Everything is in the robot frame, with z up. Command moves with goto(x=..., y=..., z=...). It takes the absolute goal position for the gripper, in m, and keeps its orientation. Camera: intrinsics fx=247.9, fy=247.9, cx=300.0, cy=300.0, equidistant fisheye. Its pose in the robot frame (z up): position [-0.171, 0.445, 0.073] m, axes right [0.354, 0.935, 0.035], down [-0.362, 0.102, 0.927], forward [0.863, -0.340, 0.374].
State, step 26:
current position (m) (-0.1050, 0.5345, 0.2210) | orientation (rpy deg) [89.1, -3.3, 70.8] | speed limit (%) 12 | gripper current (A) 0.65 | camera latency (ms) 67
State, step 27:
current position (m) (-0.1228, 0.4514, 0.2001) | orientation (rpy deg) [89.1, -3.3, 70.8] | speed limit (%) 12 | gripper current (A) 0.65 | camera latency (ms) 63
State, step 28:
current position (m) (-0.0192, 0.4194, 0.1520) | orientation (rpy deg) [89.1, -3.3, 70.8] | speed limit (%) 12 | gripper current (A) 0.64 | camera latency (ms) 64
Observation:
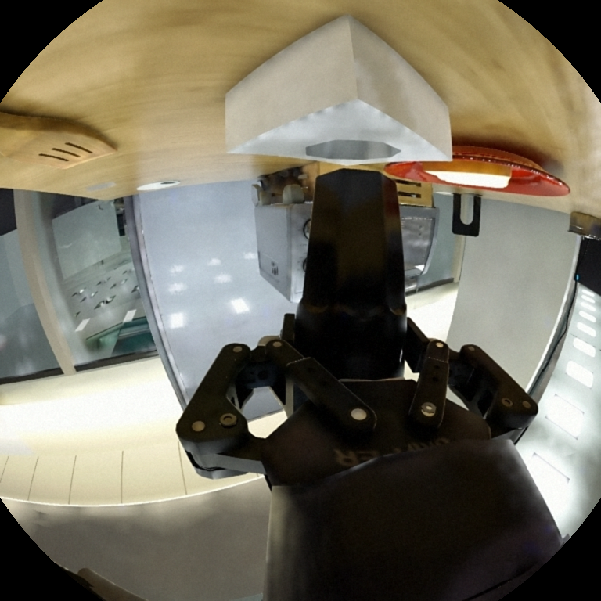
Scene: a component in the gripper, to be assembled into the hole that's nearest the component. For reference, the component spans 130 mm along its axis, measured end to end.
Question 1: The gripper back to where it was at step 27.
goto(x=-0.1228, y=0.4514, z=0.2001)
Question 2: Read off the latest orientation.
[89.1, -3.3, 70.8]
